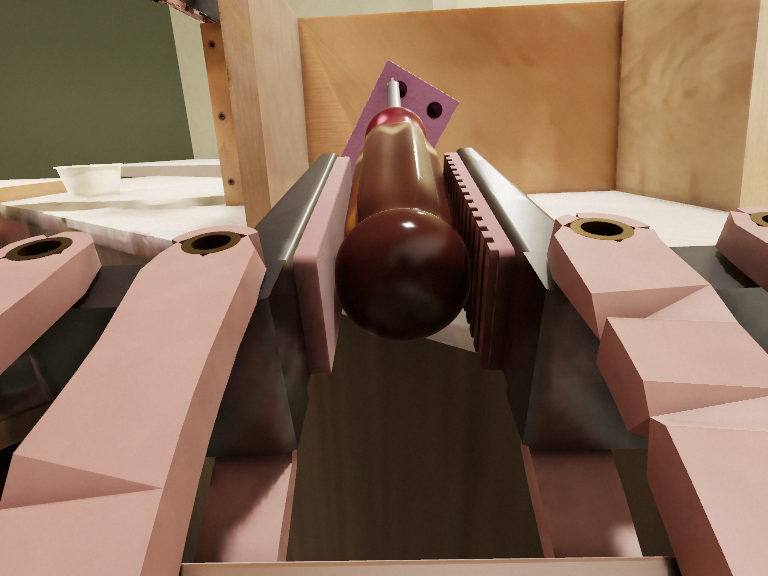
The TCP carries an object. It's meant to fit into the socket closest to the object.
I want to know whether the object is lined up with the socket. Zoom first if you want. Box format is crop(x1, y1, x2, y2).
crop(340, 30, 440, 130)
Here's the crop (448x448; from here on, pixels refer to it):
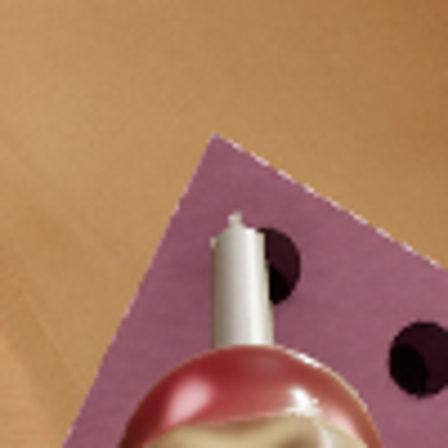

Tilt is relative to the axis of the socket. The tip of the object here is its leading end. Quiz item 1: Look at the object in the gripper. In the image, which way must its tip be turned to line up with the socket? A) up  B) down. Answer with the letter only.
B

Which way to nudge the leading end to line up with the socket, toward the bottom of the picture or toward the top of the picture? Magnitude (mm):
1.5 mm down

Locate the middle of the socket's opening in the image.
[265, 267]

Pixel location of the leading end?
[237, 238]

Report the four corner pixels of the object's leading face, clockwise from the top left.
[234, 206], [266, 235], [240, 269], [208, 241]

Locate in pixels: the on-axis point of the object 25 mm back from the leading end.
[239, 280]

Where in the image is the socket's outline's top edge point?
[265, 227]

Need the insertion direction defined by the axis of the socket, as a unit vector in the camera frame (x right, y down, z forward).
[0.01, -0.31, 0.95]

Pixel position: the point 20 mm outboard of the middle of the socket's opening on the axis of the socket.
[269, 247]

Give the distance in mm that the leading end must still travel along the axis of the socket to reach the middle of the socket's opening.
Hard to tell when looking along the axis: roughly 0 to 19 mm. A look from the side would help.

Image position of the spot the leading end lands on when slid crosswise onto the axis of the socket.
[268, 253]

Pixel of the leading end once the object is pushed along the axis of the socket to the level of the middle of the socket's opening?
[236, 253]
